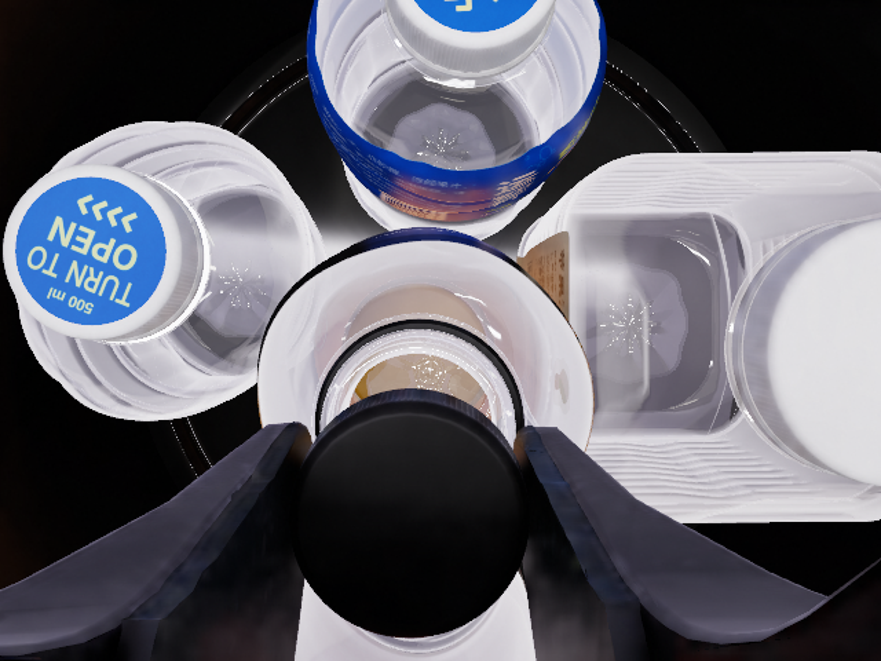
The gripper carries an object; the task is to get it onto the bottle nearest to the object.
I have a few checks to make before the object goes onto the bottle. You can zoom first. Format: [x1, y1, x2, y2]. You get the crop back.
[90, 151, 600, 661]
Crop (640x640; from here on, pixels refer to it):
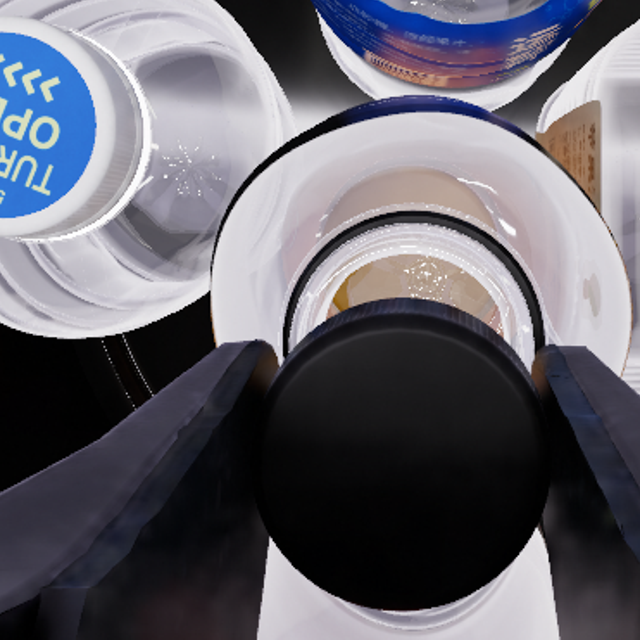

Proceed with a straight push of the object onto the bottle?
No. Tilt the object's tail end 3° up in the image, pivoting on its leading end. Shift the object 8.5 mm up in the image. Then guide it straight on.
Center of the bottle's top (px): [410, 354]
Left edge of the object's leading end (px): [260, 439]
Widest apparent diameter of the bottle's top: 230 px
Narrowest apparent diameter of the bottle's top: 223 px
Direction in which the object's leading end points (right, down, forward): [0.00, -0.07, 1.00]
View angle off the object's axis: 13°

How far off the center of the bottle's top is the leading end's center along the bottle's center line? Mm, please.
Can't tell exactly from nearly end-on: about 2 to 18 mm. A side view would settle it.
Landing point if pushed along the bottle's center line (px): [404, 432]
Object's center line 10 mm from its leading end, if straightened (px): [400, 458]
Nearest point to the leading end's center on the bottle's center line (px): [409, 358]
